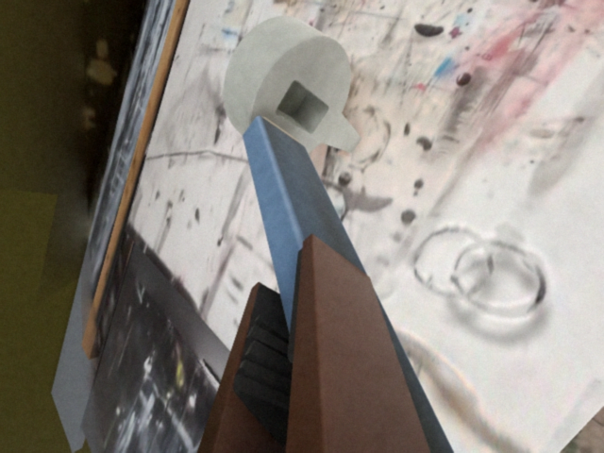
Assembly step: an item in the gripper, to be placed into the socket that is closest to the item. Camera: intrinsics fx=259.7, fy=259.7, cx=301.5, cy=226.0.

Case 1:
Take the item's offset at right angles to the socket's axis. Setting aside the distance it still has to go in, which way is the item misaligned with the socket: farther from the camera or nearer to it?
Nearer
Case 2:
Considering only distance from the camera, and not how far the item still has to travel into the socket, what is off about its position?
It is too close to the camera
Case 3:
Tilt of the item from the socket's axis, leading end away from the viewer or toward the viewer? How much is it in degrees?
20° away
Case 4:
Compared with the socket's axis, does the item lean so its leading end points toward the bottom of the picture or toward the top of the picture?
up
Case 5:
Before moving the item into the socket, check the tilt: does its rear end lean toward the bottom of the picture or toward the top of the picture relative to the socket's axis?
down
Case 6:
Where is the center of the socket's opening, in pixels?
(304, 110)
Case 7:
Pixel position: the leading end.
(274, 138)
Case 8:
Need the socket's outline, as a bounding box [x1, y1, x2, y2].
[274, 78, 330, 134]
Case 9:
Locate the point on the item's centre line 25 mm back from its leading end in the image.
(283, 162)
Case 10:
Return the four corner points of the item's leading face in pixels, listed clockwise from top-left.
(260, 113), (300, 141), (285, 159), (245, 134)
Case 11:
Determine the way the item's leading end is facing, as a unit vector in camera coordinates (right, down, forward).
[-0.27, -0.75, 0.61]
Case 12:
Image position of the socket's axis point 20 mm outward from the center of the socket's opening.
(324, 126)
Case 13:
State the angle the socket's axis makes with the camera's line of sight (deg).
50
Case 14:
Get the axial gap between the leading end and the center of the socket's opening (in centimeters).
0.8
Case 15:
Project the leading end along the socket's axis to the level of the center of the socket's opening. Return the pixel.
(266, 131)
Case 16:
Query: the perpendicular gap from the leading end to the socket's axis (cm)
3.0
